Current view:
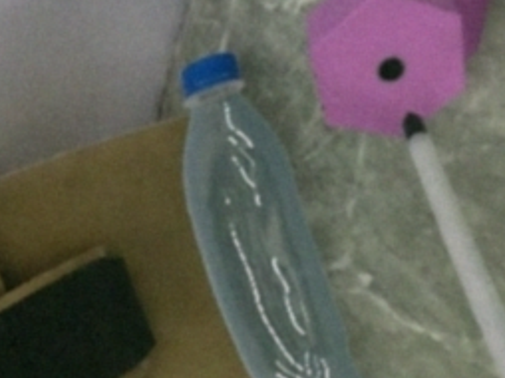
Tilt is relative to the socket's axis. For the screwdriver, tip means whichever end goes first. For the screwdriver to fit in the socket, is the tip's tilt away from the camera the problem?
No
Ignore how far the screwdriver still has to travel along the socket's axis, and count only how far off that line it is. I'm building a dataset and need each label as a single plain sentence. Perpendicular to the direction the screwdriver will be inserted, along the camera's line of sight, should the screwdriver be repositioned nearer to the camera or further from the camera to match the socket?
It should be repositioned nearer to the camera.
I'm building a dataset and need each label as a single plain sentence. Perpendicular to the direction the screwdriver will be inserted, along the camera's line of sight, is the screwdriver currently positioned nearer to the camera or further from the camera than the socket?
It is positioned further from the camera.
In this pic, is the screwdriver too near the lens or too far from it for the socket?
Too far
